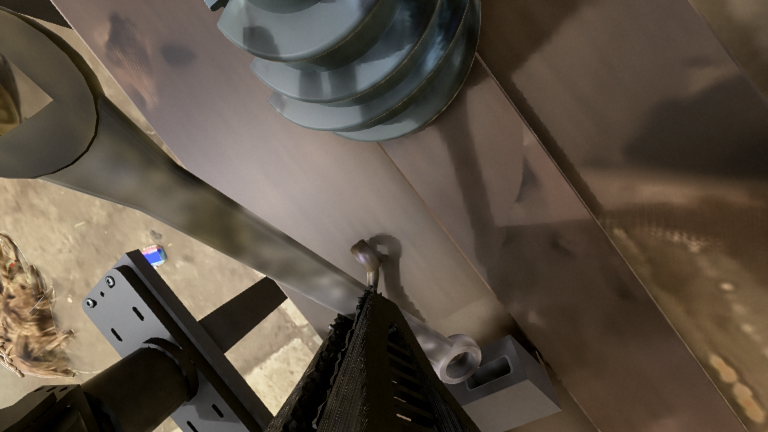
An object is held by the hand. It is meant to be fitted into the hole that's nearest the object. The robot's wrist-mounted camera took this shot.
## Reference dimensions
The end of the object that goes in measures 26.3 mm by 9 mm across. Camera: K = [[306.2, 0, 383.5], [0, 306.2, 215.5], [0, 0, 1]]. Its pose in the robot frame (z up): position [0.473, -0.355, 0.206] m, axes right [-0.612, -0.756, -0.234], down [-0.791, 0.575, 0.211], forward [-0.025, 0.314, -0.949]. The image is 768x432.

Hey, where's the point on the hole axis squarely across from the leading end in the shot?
x=472, y=360

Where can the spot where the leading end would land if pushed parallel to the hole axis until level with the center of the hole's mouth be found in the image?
x=485, y=378

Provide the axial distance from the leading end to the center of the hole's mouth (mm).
15.5 mm

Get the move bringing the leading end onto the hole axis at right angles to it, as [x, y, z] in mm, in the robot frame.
[1.0, -2.3, -2.2]

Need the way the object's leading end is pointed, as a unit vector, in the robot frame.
[-0.87, -0.06, -0.49]

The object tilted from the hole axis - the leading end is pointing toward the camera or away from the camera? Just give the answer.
away

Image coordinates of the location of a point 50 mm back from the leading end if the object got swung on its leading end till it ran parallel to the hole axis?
x=413, y=320

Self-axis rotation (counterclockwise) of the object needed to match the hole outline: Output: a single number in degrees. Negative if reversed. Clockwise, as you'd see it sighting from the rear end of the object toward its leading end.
-20

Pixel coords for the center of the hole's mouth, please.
x=487, y=373

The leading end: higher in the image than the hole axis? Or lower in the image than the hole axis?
lower

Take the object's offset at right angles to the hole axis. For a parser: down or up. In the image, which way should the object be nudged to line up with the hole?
up

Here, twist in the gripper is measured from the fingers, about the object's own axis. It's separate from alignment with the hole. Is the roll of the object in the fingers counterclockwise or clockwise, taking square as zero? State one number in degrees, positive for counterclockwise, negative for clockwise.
19

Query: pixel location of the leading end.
x=470, y=366

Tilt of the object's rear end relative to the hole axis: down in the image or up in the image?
down

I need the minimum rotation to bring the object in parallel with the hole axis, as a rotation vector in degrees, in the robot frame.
[1, 6, -3]

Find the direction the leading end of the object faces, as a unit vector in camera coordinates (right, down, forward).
[0.69, 0.55, 0.47]

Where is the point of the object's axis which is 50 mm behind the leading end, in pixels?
x=410, y=332

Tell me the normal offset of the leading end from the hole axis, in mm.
3.4 mm

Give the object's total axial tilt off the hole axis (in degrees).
7°
